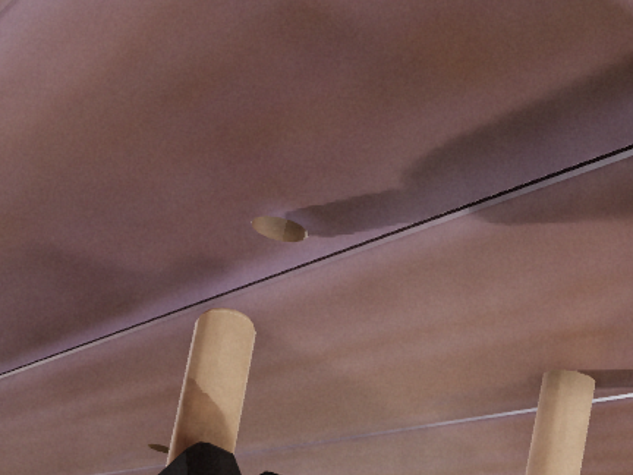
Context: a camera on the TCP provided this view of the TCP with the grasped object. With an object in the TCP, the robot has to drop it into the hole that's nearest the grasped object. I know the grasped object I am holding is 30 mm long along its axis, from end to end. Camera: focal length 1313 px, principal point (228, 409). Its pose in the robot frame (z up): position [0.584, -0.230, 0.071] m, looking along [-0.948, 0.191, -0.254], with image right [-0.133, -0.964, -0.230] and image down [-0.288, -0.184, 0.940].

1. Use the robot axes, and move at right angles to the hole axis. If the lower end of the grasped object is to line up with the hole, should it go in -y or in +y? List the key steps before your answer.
Move right ≈ 2.7 mm, along [-0.20, -0.98, 0.00]
Move away from the camera ≈ -2.3 mm, along [-0.98, 0.20, 0.00]
y: 2.7 × -0.98 + -2.3 × 0.2 = -3.1 mm
Final answer: -y

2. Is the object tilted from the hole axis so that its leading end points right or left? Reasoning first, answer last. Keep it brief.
Leading end at (227, 320)
10 mm back along its center line: (208, 416)
If it were straight, that would be at (201, 421)
The difference has a component of 5.3 px right
At about 11.03 px/mm, that's 5.3 / 11.03 = 0.5 mm
Its tail end leans asin(0.5 / 10) = 3° that way, so its leading end points left
Final answer: left

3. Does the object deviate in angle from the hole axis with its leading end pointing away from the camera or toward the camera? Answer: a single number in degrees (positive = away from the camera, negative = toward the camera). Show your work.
If it were straight, the object would be seen about 72° from end-on
It's seen about 61° from end-on
Its tail end leans 72 - 61 = 11° toward the camera, so its leading end points away from the camera
Final answer: 11

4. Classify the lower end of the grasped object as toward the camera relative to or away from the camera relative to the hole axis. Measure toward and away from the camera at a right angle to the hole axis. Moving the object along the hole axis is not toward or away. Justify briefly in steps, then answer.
Leading end at (227, 320), hole at (279, 229)
Gap along the axis ≈ 9.2 mm
Pushed straight in, it lands at (249, 231)
Its miss has a component of 9.6 px away from the camera
Scale that way ≈ 4.11 px/mm
Offset = 9.6 / 4.11 = 2.3 mm
Final answer: away

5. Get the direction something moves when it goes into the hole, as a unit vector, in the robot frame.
[0.00, 0.00, -1.00]

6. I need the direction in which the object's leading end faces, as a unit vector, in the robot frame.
[-0.18, 0.09, -0.98]

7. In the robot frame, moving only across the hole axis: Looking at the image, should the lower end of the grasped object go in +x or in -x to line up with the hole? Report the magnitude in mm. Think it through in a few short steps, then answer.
Move right ≈ 2.7 mm, along [-0.20, -0.98, 0.00]
Move away from the camera ≈ -2.3 mm, along [-0.98, 0.20, 0.00]
x: 2.7 × -0.2 + -2.3 × -0.98 = 1.7 mm
Final answer: +x, 1.7 mm

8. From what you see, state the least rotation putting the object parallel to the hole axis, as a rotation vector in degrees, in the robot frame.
[-5, -10, 0]
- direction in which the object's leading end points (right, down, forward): [0.17, -0.89, 0.43]
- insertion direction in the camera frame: [0.23, -0.94, 0.25]
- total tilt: 11 deg
